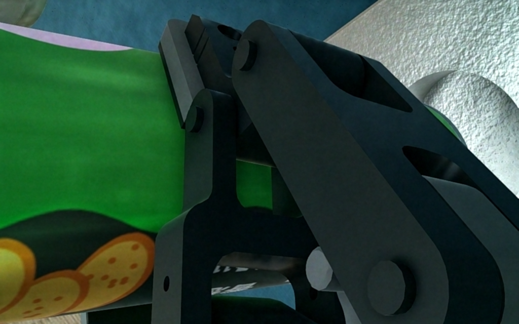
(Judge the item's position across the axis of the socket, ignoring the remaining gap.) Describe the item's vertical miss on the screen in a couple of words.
Too far down
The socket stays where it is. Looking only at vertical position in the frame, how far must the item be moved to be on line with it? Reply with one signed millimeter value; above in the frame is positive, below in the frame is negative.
+6.7 mm
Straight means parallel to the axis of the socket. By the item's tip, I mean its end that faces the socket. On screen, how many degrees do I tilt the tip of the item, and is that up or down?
13°, up
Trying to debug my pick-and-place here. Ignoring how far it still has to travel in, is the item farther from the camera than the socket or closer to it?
Farther
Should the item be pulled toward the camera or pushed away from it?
pulled
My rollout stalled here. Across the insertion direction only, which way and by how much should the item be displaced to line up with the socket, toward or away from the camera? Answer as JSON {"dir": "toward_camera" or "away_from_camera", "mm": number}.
{"dir": "toward_camera", "mm": 3.3}
